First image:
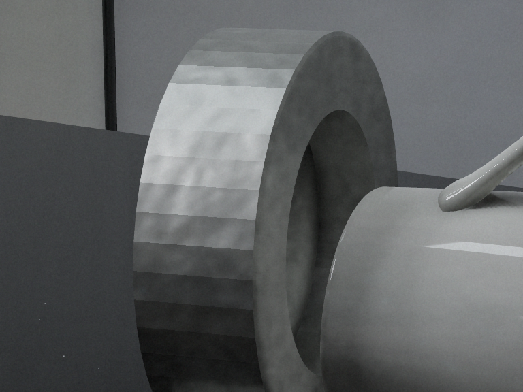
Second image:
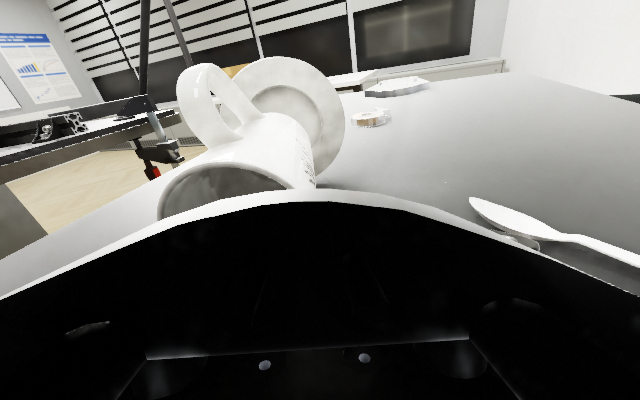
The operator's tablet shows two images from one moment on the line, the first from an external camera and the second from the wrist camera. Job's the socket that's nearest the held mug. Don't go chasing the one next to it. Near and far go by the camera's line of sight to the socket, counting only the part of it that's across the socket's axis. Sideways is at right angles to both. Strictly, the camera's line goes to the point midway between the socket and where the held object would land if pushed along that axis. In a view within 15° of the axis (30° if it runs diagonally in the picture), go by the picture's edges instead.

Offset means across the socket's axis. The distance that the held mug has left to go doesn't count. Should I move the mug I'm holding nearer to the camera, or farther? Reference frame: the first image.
I should move it farther.
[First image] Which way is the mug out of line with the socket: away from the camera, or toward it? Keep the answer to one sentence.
It is out of line toward the camera.
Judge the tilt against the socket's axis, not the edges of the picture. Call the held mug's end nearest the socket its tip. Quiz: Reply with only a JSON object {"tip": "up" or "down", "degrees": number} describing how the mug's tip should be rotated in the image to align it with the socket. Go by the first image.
{"tip": "down", "degrees": 4}
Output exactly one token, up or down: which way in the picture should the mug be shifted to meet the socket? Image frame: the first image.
up
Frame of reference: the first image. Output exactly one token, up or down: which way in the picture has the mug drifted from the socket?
down
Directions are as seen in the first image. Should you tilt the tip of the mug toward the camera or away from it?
toward
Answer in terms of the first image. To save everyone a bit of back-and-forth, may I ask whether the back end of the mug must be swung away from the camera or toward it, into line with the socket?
Away
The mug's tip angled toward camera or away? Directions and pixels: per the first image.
away
